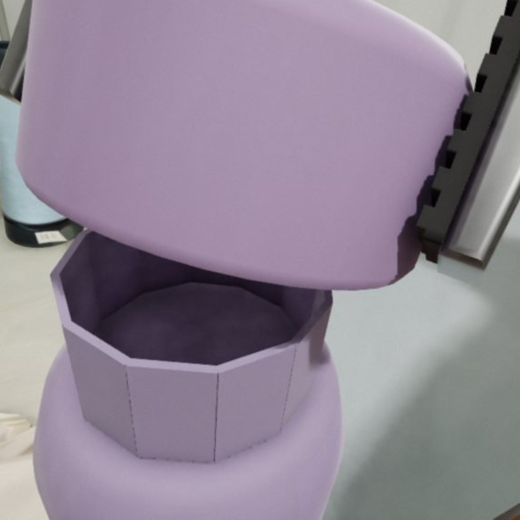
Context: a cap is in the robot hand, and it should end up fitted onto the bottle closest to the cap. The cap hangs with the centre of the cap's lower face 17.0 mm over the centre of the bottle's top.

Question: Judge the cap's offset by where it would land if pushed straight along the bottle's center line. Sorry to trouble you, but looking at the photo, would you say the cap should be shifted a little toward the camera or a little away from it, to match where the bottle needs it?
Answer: away
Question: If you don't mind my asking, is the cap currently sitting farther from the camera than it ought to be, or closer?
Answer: closer
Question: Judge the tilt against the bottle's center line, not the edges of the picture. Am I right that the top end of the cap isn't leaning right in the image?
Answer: No
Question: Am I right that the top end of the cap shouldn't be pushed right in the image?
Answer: Yes
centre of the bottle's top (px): [201, 266]
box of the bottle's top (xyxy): [49, 199, 333, 371]
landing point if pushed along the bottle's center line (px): [227, 294]
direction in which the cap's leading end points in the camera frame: [-0.28, 0.92, 0.28]
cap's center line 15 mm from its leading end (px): [257, 108]
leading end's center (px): [231, 209]
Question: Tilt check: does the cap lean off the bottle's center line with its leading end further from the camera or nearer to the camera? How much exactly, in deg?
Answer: nearer, 17 degrees
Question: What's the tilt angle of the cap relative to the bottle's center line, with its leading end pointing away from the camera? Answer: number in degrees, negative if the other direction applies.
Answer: -17
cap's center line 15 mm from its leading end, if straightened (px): [236, 110]
